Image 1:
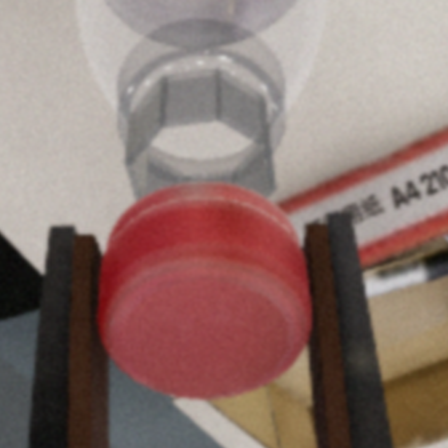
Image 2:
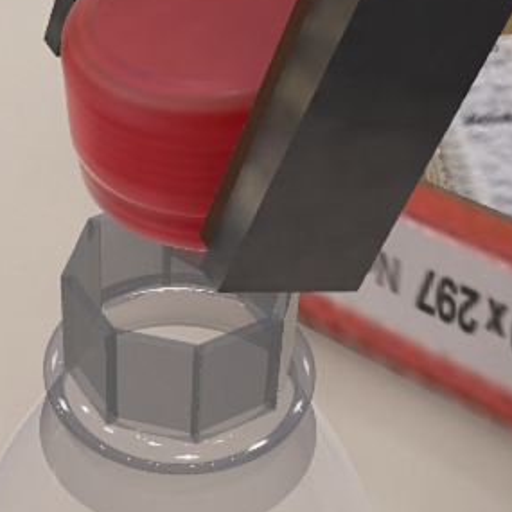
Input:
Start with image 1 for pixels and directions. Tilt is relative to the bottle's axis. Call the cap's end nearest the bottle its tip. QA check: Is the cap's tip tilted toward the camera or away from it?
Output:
The tip is tilted 6° away from the camera.
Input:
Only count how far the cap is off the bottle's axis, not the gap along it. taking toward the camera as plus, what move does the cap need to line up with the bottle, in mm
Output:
+5.0 mm
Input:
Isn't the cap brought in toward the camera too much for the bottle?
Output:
No
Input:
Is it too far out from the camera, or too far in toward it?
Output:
Too far out from the camera, 5.0 mm.
